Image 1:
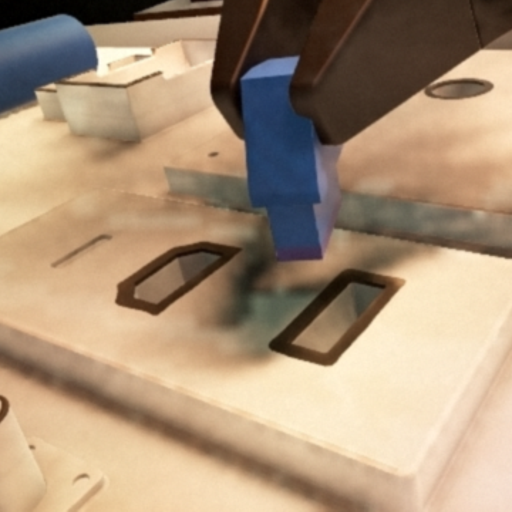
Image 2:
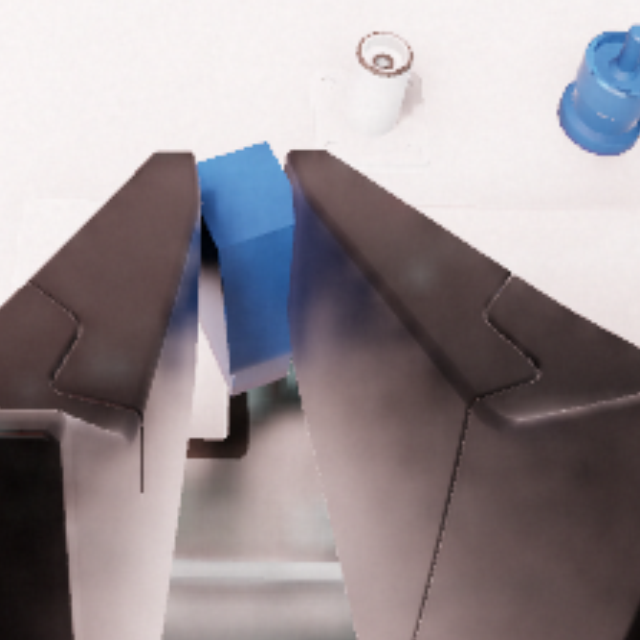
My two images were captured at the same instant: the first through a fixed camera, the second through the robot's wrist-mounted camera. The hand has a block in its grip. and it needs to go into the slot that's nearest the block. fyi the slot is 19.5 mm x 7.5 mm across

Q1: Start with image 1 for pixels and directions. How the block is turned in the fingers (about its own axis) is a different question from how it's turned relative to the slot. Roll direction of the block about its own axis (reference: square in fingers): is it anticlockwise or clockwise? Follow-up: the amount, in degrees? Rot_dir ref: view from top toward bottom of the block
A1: 20.2° anticlockwise
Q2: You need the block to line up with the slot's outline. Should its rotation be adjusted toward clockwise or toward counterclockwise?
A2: It should be adjusted toward clockwise.
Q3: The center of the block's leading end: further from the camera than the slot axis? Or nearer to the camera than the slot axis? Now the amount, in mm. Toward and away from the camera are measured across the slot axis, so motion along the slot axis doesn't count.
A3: 2 mm further
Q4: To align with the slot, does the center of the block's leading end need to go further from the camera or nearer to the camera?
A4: nearer
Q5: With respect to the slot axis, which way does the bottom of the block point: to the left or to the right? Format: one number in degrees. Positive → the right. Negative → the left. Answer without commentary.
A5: 0.9
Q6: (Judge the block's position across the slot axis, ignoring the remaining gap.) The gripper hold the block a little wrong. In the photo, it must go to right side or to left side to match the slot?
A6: Right side
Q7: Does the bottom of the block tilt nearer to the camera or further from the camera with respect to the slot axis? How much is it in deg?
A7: 0.4° further
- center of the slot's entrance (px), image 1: (339, 312)
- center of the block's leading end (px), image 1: (312, 229)
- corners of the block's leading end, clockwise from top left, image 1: (303, 203), (342, 201), (323, 259), (277, 261)
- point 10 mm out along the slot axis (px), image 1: (331, 259)
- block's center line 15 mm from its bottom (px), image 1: (295, 139)
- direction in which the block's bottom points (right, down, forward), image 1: [0.14, 0.89, 0.44]
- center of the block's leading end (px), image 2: (228, 317)
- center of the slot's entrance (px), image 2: (199, 366)
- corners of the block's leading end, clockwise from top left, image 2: (172, 261), (224, 244), (287, 376), (231, 396)
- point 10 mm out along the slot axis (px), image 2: (201, 332)
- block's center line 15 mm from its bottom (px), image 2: (236, 250)
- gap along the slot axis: 15 mm
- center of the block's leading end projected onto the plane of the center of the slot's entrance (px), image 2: (222, 369)
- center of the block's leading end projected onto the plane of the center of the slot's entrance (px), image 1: (325, 307)
